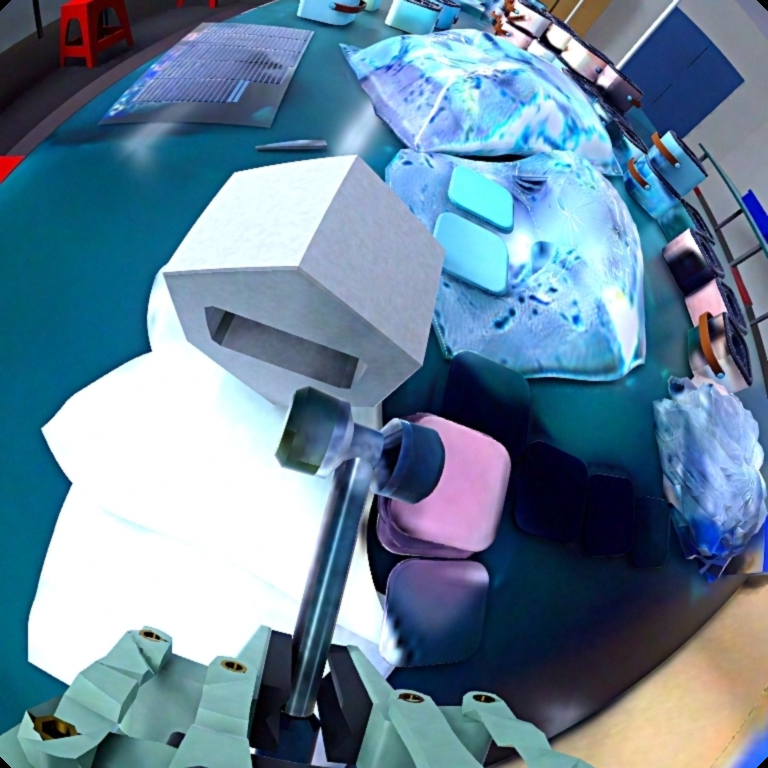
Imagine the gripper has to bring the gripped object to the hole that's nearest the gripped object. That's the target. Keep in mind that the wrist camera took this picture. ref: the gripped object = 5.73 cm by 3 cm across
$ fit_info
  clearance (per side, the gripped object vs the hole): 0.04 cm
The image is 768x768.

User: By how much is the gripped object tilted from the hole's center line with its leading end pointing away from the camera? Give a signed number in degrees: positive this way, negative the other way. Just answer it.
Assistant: -1

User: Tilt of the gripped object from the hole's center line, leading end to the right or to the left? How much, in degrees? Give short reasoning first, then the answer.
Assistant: Leading end at x=370, y=409
50 mm back along its center line: x=335, y=543
If it were straight, that would be at x=335, y=543
The difference has a component of 1.3 px to the right
At about 2.91 px/mm, that's 1.3 / 2.91 = 0.4 mm
Its rear end leans asin(0.4 / 50) = 0° that way
=> 0°

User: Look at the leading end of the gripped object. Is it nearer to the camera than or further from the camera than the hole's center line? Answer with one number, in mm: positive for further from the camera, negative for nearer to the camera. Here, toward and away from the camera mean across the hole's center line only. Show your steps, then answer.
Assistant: Leading end at x=370, y=409, hole at x=282, y=351
Gap along the axis ≈ 7.0 mm
Pushed straight in, it lands at x=374, y=392
Its miss has a component of 10.3 px further from the camera
Scale that way ≈ 1.06 px/mm
Offset = 10.3 / 1.06 = 9.7 mm
=> 9.7

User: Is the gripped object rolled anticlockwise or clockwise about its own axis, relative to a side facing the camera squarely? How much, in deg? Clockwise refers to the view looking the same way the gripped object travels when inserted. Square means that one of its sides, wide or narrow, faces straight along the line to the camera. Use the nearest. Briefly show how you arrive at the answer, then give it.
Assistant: Across its leading end, its midline runs from x=302, y=385 to x=432, y=430
Square to the camera, that would run from x=301, y=391 to x=438, y=426
So it's rolled about 15° clockwise
=> 15° clockwise

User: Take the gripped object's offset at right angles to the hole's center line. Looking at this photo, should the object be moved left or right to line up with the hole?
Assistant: It should be moved left.

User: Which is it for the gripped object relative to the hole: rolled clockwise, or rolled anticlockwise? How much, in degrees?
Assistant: 3° clockwise

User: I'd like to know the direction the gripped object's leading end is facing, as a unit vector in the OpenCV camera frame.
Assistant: [0.23, -0.90, 0.37]
